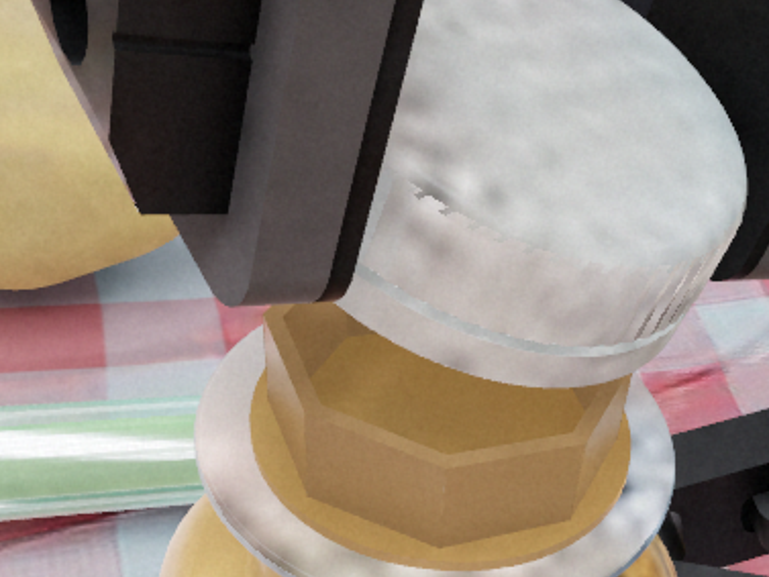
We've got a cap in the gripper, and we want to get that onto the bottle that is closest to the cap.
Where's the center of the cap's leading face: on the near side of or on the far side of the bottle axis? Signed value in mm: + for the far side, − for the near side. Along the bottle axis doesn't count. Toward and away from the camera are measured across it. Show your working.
Lower end at (479, 215), bottle at (455, 338)
Gap along the axis ≈ 10.3 mm
Pushed straight on, it lands at (471, 318)
Its miss has a component of 22.4 px to the far side
Scale that way ≈ 7.6 px/mm
Offset = 22.4 / 7.6 = 2.9 mm
Final answer: 2.9

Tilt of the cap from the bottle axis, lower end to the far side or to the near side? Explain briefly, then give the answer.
If it were straight, the cap would be seen about 56° from end-on
It's seen about 53° from end-on
Its top leans 56 - 53 = 3° to the near side, so its lower end points to the far side
Final answer: Far side

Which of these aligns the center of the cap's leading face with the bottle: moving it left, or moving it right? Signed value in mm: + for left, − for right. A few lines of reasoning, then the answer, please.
Lower end at (479, 215), bottle at (455, 338)
Gap along the axis ≈ 10.3 mm
Pushed straight on, it lands at (471, 318)
Its miss has a component of 14.1 px right
Scale that way ≈ 12.16 px/mm
Offset = 14.1 / 12.16 = 1.2 mm
Final answer: 1.2
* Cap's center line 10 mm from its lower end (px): (523, 113)
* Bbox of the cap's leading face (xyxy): [239, 57, 681, 389]
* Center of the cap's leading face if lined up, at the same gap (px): (463, 234)
